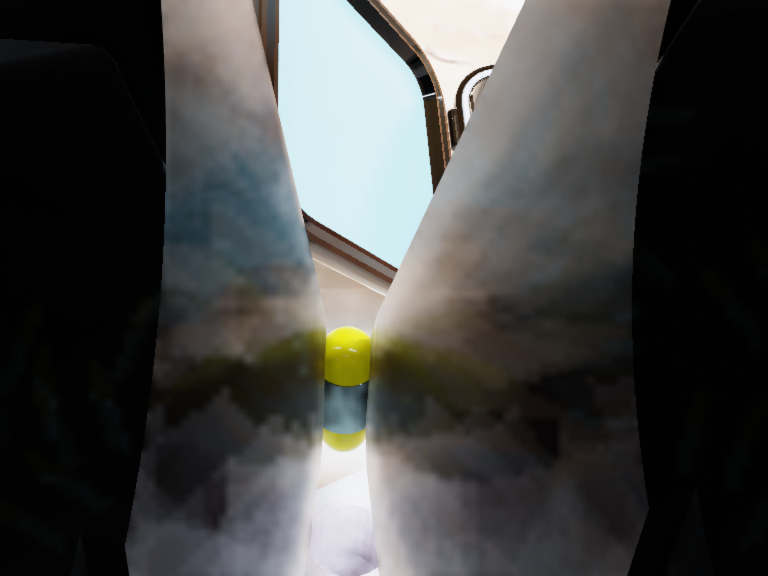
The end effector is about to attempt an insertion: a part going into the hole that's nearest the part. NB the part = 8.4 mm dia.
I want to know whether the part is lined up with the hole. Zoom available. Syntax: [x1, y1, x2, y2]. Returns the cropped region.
[120, 216, 480, 576]
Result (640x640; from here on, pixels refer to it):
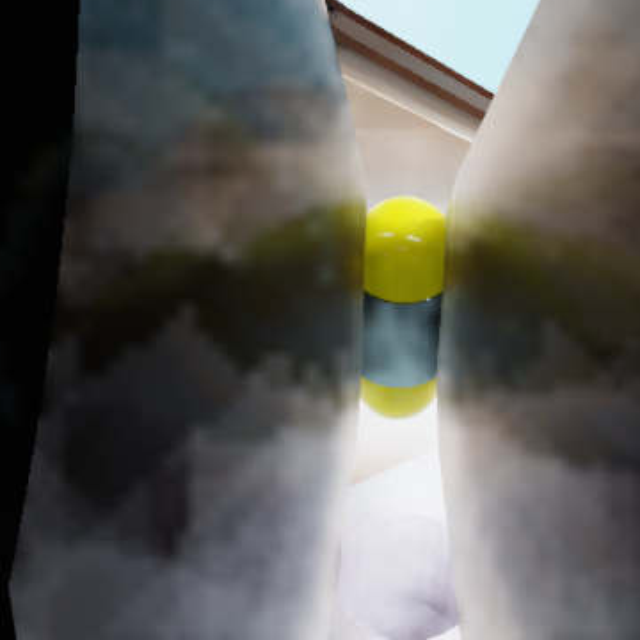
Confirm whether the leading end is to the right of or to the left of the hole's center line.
Left
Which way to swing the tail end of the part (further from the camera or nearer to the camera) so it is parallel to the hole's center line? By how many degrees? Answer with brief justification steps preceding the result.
If it were straight, the part would be seen about 44° from end-on
It's seen about 45° from end-on
Its tail end leans 45 - 44 = 1° further from the camera, so its leading end points nearer to the camera
Answer: 1 deg nearer
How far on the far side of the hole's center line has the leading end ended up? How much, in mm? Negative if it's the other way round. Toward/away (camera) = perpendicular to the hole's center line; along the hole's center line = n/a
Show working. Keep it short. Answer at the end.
Leading end at [396, 406], hole at [406, 573]
Gap along the axis ≈ 13.2 mm
Pushed straight in, it lands at [388, 506]
Its miss has a component of 65.8 px further from the camera
Scale that way ≈ 9.11 px/mm
Offset = 65.8 / 9.11 = 7.2 mm
Answer: +7.2
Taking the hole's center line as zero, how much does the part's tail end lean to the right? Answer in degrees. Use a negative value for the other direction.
-1
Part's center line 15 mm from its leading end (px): [403, 273]
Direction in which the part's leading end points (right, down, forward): [-0.07, 0.85, 0.52]
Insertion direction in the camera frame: [-0.09, 0.85, 0.52]
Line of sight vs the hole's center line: 37 deg
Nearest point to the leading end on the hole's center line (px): [416, 472]
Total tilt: 1 deg
